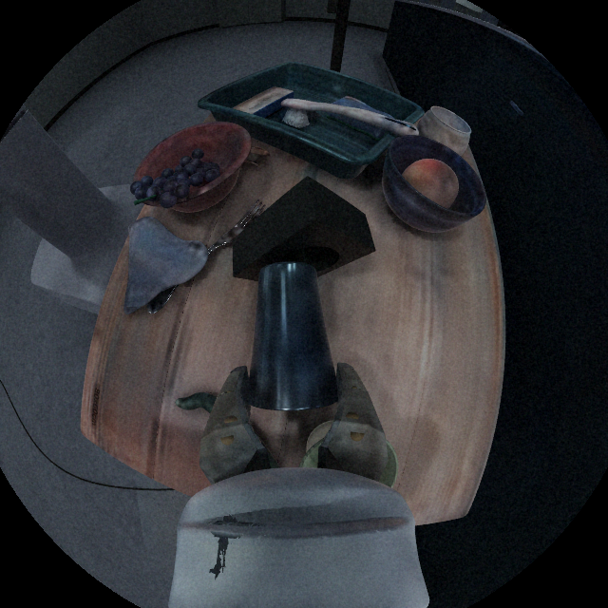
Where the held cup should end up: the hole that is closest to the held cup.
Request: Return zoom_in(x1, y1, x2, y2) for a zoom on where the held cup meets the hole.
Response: zoom_in(160, 240, 420, 500)
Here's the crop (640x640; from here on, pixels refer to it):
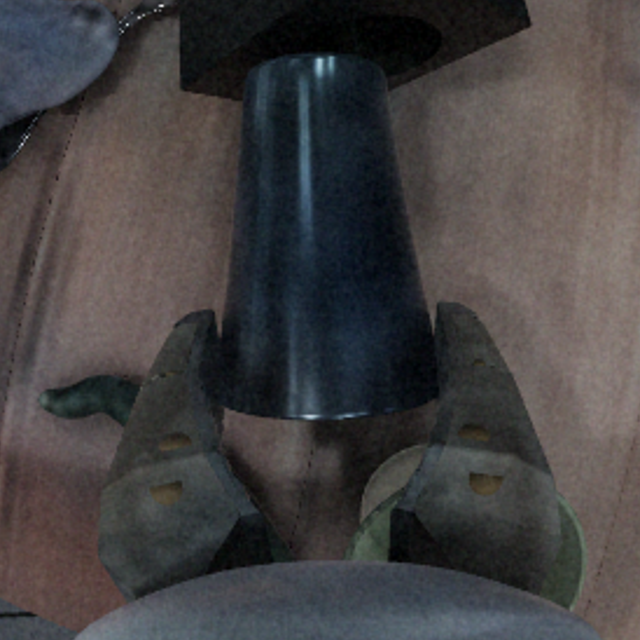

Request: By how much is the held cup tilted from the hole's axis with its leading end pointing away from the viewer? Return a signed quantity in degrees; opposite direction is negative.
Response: -4

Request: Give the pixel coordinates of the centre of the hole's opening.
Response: (367,52)

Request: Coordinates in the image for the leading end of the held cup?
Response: (315,74)

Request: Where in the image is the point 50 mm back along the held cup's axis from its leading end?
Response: (319,220)

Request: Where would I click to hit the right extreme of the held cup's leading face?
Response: (383,70)

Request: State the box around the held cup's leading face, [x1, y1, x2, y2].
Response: [247, 49, 383, 94]

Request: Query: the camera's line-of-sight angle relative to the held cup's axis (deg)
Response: 71 deg

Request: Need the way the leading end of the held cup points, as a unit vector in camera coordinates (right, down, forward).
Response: [-0.04, -0.98, 0.18]

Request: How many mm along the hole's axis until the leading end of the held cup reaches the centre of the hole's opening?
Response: 6.8 mm

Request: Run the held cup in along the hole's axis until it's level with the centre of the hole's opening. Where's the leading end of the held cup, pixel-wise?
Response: (313,56)
